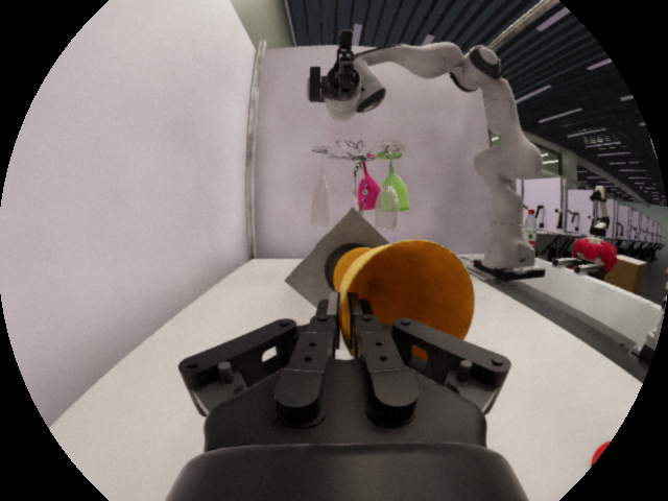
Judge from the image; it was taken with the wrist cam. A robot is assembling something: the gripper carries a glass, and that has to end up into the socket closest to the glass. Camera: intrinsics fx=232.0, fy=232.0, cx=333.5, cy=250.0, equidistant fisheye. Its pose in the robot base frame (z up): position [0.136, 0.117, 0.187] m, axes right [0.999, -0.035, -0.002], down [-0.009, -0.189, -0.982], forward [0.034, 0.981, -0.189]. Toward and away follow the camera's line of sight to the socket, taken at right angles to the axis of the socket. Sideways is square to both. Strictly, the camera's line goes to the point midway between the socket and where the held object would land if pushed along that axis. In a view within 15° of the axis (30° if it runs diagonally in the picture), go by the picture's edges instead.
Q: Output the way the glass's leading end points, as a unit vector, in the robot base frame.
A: [-0.01, 0.98, -0.18]
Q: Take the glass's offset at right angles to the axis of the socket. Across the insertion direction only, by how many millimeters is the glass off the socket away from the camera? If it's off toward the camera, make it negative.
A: +5.7 mm
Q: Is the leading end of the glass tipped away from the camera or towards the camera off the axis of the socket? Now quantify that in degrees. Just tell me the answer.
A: Away, 9 degrees
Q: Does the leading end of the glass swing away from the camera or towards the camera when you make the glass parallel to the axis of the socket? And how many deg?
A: Towards, 9 degrees
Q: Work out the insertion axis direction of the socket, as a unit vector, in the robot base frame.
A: [0.00, 1.00, 0.00]
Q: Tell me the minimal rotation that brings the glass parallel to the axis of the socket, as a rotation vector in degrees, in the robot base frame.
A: [10, 0, -1]
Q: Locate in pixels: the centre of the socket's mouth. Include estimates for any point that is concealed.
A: (352, 271)
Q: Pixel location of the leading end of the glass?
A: (363, 277)
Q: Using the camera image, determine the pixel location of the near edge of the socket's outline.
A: (340, 246)
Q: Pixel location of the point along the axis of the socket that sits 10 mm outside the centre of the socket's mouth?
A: (353, 273)
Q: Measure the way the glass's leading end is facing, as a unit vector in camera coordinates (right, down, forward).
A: [-0.05, -0.01, 1.00]
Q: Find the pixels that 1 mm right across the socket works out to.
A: 0.7
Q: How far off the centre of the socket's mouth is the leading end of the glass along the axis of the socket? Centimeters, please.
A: Unclear from this far: roughly 1.30 to 4.60 cm. A closer look would settle it.
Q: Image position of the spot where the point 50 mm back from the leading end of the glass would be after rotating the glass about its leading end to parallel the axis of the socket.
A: (371, 292)
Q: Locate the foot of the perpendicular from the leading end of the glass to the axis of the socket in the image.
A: (354, 277)
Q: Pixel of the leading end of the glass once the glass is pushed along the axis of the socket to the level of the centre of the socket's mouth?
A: (360, 271)
